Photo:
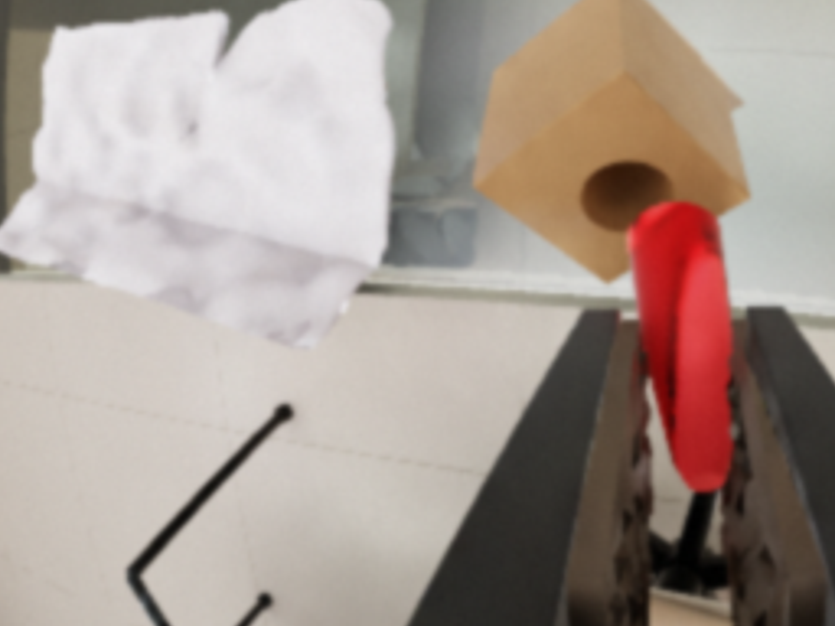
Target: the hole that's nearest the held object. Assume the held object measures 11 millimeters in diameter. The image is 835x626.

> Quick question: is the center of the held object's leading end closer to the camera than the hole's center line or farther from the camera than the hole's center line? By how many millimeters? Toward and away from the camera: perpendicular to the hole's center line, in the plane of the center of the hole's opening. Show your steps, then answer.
Leading end at (674, 237), hole at (627, 198)
Gap along the axis ≈ 10.8 mm
Pushed straight in, it lands at (667, 179)
Its miss has a component of 15.9 px closer to the camera
Scale that way ≈ 5.88 px/mm
Offset = 15.9 / 5.88 = 2.7 mm
So: 2.7 mm closer
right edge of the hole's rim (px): (675, 194)
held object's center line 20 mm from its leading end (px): (692, 375)
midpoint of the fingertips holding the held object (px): (685, 422)
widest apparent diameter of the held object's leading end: 94 px
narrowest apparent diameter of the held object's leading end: 68 px
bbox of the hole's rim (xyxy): [579, 161, 675, 232]
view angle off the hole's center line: 41 degrees
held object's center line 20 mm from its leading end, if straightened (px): (690, 377)
